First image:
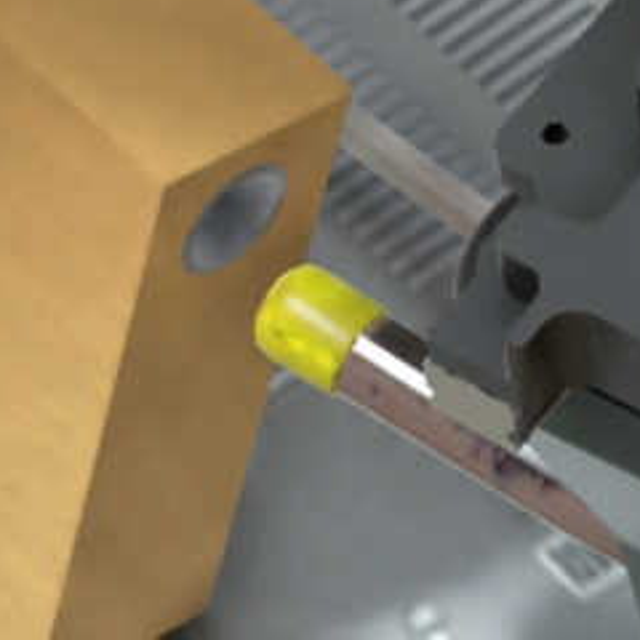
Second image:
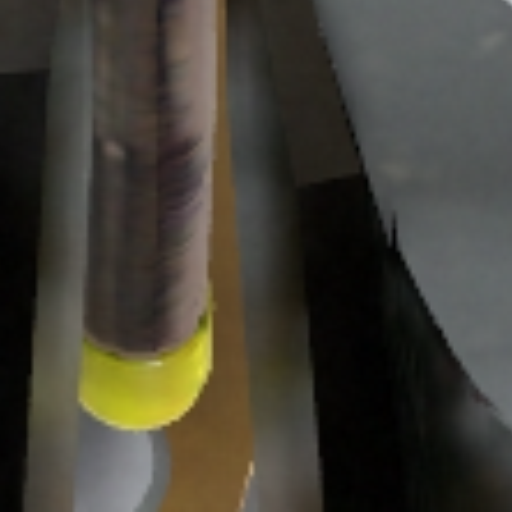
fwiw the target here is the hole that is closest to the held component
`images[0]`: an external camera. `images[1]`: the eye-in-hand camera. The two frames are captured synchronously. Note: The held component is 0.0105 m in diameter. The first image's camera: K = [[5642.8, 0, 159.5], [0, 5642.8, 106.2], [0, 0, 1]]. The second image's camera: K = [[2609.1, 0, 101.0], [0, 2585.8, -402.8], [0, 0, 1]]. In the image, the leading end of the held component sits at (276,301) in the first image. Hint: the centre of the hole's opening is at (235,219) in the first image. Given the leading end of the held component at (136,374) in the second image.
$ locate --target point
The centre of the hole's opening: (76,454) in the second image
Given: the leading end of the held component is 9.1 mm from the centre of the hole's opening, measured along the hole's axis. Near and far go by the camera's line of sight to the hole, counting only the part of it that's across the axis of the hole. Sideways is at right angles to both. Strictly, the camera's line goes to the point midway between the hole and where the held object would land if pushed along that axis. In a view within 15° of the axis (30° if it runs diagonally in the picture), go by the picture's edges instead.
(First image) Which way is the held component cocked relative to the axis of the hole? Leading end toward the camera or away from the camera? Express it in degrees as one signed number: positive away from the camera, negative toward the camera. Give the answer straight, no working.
-7
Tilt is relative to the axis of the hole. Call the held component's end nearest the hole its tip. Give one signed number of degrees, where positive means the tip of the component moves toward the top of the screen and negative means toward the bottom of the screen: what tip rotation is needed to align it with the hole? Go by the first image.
10
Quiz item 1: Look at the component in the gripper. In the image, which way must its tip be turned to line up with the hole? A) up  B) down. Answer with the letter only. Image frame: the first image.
A
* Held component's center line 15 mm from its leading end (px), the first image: (397,376)
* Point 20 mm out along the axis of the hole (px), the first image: (368,340)
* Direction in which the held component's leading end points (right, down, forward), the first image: [-0.80, -0.49, 0.35]
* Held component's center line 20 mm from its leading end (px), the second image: (139,227)
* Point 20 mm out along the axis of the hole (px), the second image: (133,329)
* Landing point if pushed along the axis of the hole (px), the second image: (110,428)
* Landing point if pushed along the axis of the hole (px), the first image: (216,246)
